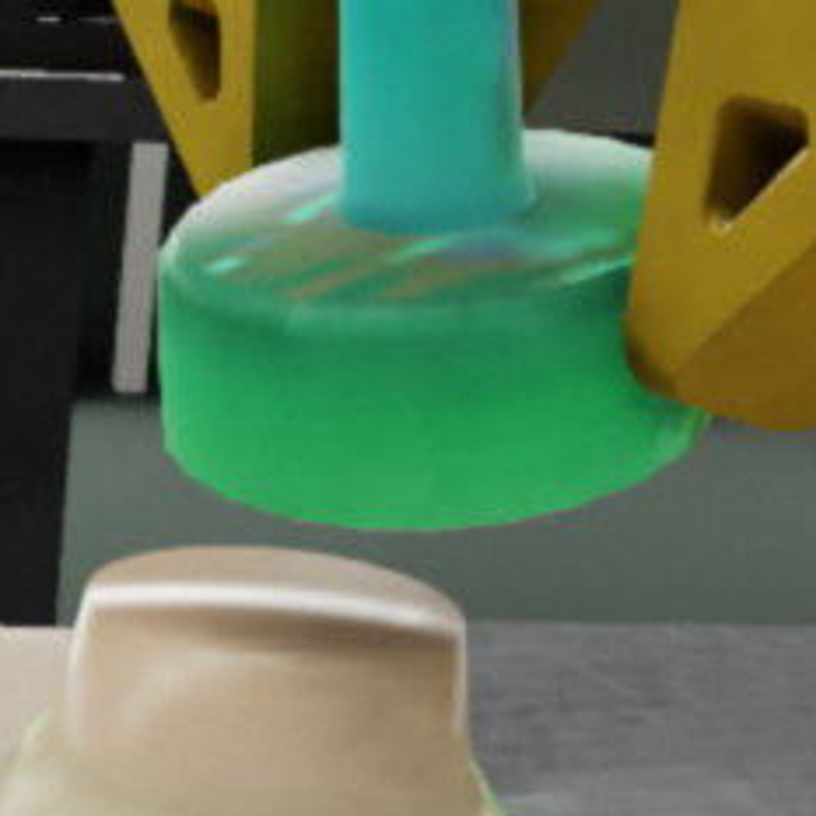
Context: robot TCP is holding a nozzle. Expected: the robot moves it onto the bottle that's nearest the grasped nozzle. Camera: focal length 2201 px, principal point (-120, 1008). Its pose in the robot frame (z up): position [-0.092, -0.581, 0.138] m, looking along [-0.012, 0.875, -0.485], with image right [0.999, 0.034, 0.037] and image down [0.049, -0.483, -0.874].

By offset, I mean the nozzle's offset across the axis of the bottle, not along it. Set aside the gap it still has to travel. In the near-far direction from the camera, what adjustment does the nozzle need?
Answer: Move it farther from the camera.
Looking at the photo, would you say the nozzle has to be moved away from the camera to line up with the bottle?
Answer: Yes
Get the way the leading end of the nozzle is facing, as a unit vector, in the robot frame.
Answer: [0.17, 0.15, -0.97]
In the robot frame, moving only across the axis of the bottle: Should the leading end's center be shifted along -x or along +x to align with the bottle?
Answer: -x
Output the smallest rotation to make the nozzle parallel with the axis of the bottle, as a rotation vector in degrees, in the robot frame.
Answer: [-9, 10, 0]
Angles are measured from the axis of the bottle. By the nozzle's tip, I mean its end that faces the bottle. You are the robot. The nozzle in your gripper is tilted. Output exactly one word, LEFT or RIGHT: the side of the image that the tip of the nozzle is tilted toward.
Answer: RIGHT
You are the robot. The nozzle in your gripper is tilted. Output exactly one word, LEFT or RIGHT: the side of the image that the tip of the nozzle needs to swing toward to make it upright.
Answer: LEFT
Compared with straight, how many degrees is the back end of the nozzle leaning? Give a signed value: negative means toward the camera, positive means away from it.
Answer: -10.6°
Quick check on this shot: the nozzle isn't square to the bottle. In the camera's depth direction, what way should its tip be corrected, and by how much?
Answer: Toward the camera, 10.6°
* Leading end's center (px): (430, 417)
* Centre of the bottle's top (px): (272, 602)
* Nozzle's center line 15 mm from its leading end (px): (434, 163)
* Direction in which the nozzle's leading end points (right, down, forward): [0.14, 0.79, 0.60]
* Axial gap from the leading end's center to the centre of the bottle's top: 12.8 mm
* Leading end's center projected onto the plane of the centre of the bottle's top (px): (398, 622)
